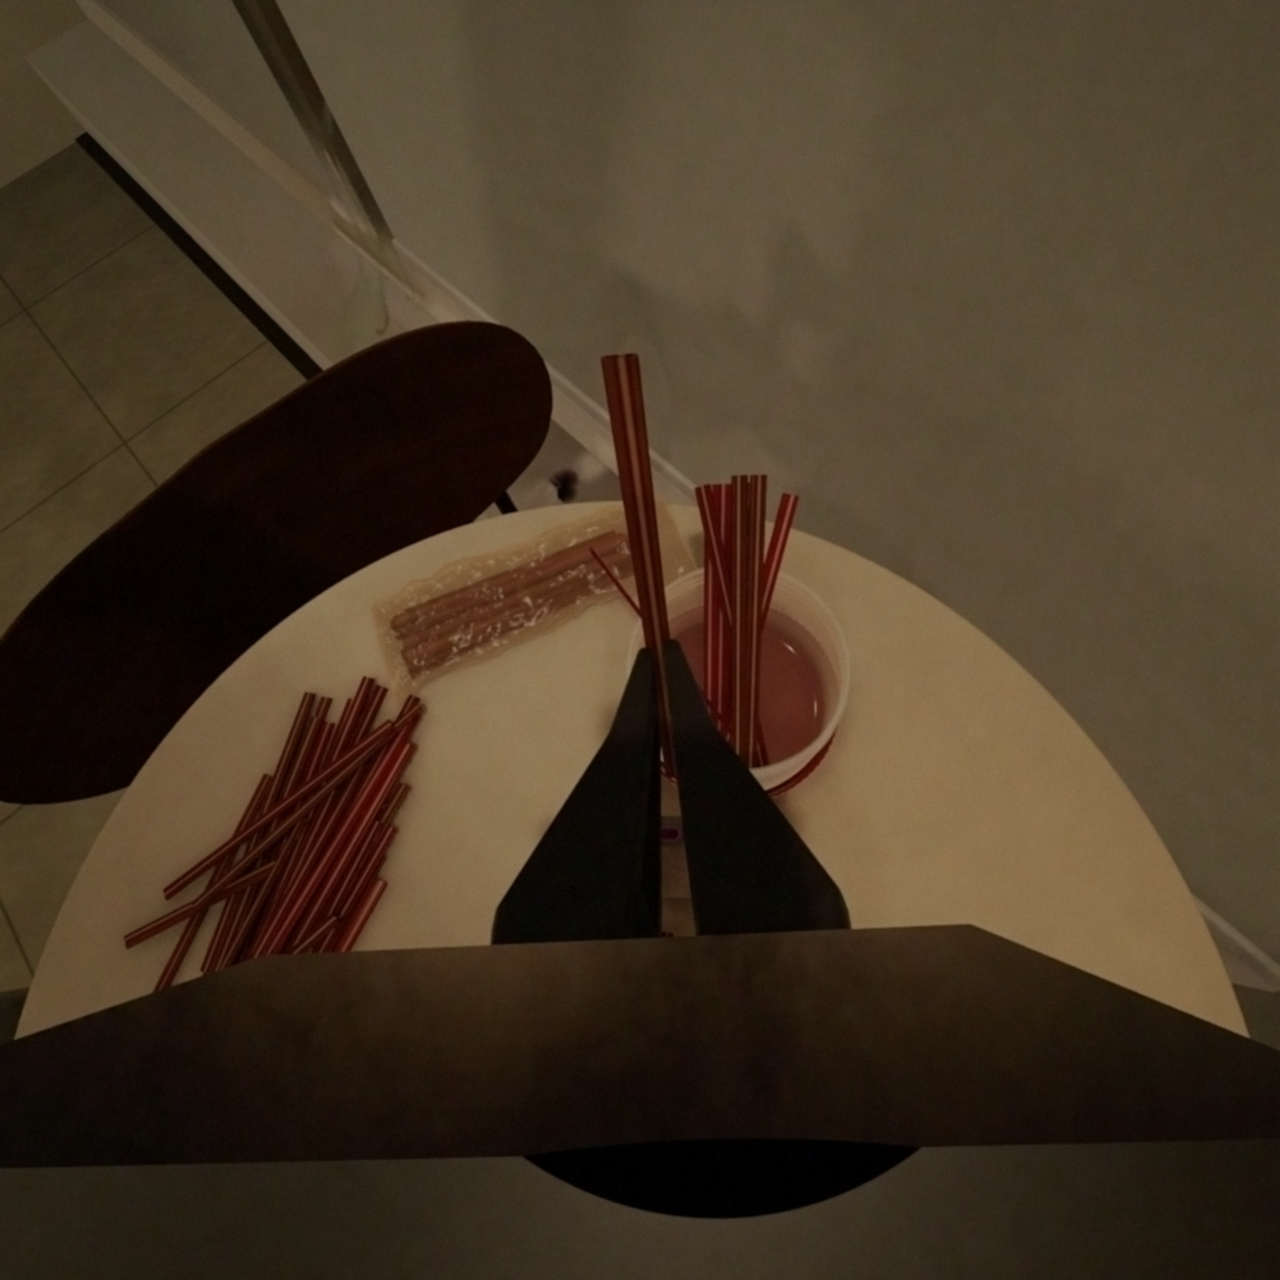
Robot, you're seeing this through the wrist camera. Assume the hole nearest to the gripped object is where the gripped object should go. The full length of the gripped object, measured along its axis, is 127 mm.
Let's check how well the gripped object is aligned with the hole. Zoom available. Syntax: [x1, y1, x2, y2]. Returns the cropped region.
[610, 720, 750, 860]
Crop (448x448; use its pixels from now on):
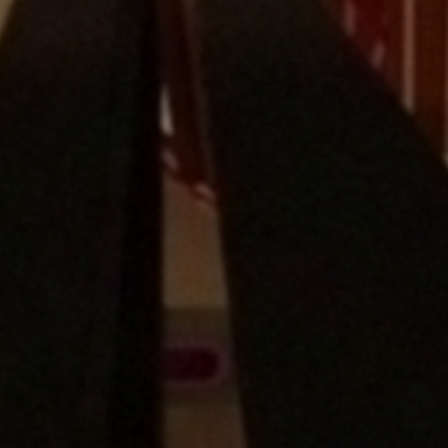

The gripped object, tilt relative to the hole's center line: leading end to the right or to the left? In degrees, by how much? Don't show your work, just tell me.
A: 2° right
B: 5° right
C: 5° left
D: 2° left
D

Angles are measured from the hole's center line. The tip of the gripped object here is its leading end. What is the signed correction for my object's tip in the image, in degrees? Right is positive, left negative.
2°

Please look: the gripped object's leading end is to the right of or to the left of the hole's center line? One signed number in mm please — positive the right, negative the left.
6.9

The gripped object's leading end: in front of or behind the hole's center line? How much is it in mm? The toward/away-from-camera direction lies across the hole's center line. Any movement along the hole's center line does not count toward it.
behind, 8.4 mm

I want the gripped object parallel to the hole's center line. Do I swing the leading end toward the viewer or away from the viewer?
away

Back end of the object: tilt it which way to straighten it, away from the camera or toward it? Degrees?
Toward the camera, 4°

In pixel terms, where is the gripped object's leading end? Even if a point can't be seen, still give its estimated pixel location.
(209, 177)

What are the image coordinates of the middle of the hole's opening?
(179, 364)

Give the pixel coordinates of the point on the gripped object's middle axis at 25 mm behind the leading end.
(189, 25)

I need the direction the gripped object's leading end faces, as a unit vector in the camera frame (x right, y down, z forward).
[0.11, 0.68, 0.72]

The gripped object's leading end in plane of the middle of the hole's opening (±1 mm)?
no

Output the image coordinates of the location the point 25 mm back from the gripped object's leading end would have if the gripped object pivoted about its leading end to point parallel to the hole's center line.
(184, 43)

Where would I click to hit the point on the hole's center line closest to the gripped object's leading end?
(156, 273)
